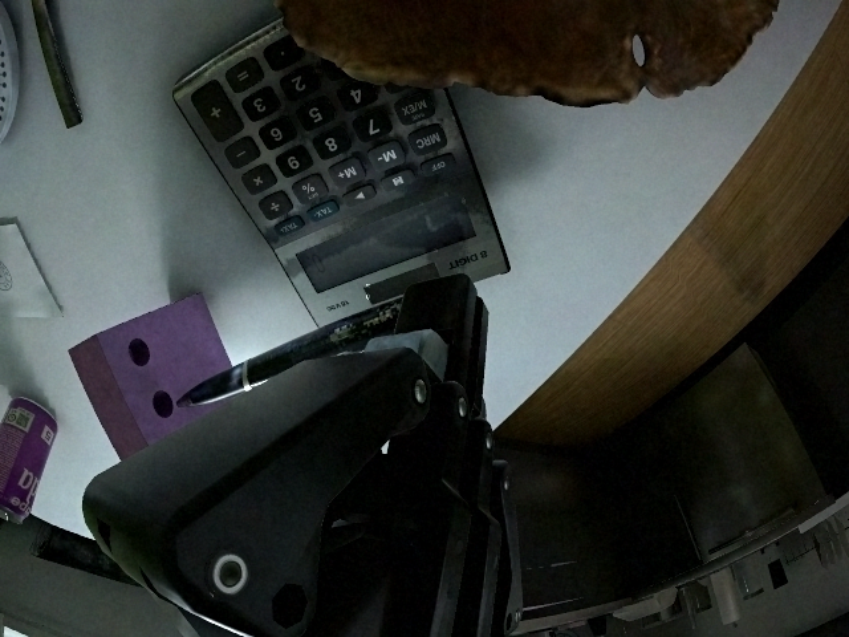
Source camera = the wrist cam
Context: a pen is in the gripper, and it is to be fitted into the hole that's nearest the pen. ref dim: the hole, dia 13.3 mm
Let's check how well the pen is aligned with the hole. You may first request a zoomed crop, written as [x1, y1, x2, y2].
[100, 340, 240, 480]
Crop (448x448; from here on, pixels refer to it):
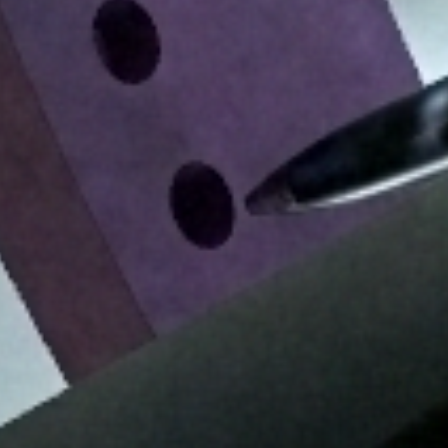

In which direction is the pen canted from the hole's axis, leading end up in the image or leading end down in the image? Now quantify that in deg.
3.2° down

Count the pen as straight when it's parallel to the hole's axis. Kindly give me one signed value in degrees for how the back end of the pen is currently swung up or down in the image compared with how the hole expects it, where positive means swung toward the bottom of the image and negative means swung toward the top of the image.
-3.2°

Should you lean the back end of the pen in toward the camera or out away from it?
away

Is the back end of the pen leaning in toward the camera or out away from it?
toward

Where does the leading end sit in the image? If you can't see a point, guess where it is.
(252, 204)

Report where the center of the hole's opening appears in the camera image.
(202, 205)

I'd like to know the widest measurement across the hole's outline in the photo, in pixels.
90

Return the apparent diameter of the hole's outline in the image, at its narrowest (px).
62

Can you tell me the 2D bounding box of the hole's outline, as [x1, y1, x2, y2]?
[169, 161, 235, 249]

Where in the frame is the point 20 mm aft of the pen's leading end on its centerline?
(333, 171)

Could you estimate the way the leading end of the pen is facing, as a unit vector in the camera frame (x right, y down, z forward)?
[-0.90, 0.34, 0.28]

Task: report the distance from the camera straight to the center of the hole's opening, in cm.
21.3 cm

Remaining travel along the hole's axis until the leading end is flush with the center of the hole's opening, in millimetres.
11 mm

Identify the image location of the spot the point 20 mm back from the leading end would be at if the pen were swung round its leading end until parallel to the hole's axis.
(345, 177)

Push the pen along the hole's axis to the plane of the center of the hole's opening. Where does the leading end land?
(205, 218)

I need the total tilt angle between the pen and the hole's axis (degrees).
6.4
